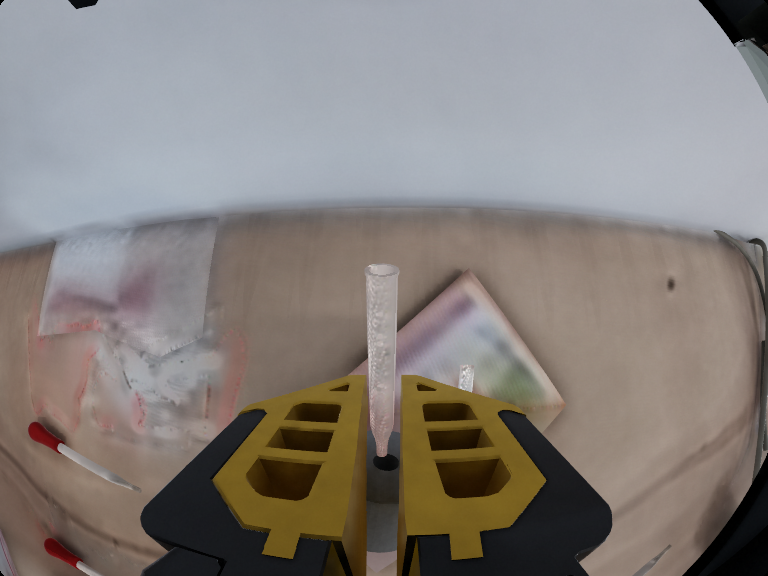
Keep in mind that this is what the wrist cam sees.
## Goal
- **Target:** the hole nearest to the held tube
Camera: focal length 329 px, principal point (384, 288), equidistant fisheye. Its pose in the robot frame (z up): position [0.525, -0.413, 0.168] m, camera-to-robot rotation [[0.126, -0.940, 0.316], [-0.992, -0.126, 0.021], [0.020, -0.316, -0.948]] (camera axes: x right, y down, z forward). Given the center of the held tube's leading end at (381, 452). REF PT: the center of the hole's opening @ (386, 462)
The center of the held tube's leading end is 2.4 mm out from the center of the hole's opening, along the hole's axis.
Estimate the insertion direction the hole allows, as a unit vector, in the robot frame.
[-0.86, 0.00, -0.51]

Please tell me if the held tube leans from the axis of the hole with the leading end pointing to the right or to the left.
right

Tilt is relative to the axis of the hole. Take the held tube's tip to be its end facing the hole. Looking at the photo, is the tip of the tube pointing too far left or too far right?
It's pointing too far right.

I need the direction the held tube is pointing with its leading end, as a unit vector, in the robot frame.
[-0.71, -0.10, -0.69]

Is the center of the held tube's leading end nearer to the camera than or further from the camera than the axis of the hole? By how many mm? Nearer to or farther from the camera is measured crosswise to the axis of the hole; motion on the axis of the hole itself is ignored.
further, 1.4 mm

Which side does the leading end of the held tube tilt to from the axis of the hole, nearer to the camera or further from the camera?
further

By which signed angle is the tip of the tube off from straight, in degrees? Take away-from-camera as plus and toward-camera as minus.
+14°

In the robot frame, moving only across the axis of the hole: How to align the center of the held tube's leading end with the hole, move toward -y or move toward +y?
-y
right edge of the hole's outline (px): (399, 463)
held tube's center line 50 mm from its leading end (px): (382, 319)
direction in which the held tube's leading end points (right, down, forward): [0.00, 0.90, 0.43]
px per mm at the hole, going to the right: 3.2
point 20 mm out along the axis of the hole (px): (394, 412)
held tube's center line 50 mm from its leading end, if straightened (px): (404, 302)
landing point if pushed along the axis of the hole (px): (381, 458)
